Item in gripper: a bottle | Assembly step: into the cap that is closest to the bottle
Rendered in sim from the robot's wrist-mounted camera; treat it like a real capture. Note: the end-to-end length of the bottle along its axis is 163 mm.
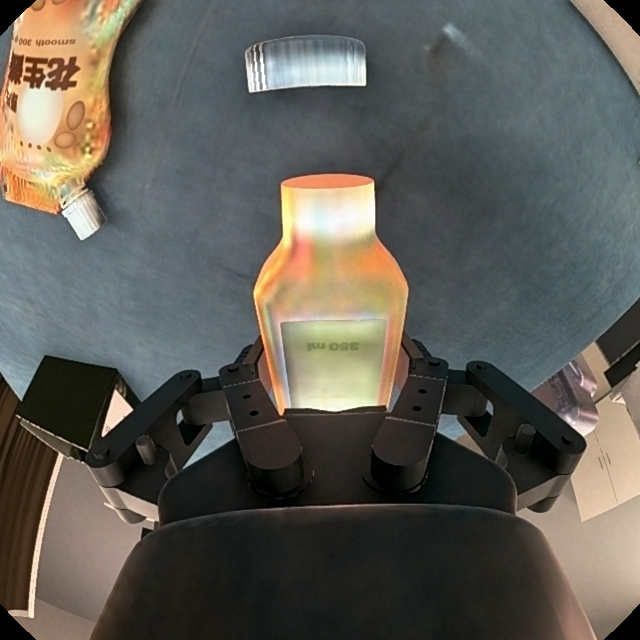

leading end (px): [327, 180]
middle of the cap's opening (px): [307, 86]
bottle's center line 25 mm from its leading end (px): [329, 243]
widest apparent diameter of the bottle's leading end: 93 px
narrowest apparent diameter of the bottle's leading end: 15 px
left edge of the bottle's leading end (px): [281, 183]
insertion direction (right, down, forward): [-0.04, -0.71, -0.71]
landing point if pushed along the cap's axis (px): [323, 85]
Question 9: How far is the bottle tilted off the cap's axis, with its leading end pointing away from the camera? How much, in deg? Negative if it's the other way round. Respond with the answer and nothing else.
9
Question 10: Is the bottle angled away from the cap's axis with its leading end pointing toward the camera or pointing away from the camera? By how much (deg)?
away, 9°
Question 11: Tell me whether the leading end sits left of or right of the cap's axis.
right
